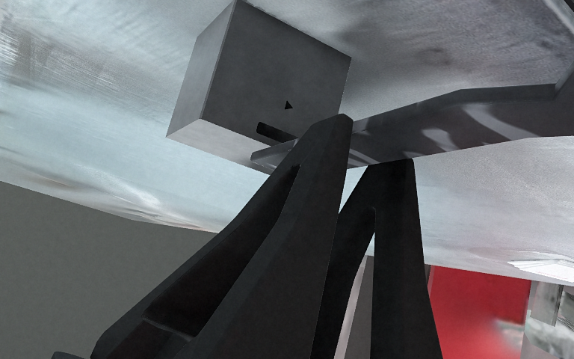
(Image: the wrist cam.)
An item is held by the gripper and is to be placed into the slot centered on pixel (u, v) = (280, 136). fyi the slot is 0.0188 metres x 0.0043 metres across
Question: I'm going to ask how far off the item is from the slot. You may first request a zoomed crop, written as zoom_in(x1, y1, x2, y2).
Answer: zoom_in(200, 70, 440, 310)
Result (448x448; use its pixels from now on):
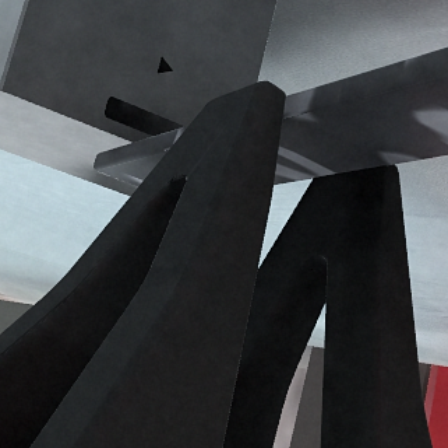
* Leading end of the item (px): [138, 178]
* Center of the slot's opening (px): [149, 123]
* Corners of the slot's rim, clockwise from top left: [109, 95], [192, 129], [187, 150], [103, 116]
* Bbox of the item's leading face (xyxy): [92, 151, 181, 203]
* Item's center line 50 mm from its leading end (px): [300, 140]
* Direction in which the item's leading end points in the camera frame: [-0.46, 0.08, 0.88]
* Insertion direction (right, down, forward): [-0.47, 0.07, 0.88]

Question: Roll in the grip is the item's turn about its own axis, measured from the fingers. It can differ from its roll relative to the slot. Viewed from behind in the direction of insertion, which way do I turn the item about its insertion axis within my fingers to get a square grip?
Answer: Clockwise

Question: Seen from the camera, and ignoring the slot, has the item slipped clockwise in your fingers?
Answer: No

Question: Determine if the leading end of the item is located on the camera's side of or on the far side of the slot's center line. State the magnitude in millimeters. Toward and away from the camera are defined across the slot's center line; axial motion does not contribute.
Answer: Camera's side, 8 mm

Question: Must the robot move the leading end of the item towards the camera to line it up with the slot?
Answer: No

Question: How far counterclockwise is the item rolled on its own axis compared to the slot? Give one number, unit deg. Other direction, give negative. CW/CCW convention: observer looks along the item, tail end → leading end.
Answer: -2

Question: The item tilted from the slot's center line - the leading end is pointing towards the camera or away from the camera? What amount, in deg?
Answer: 0°
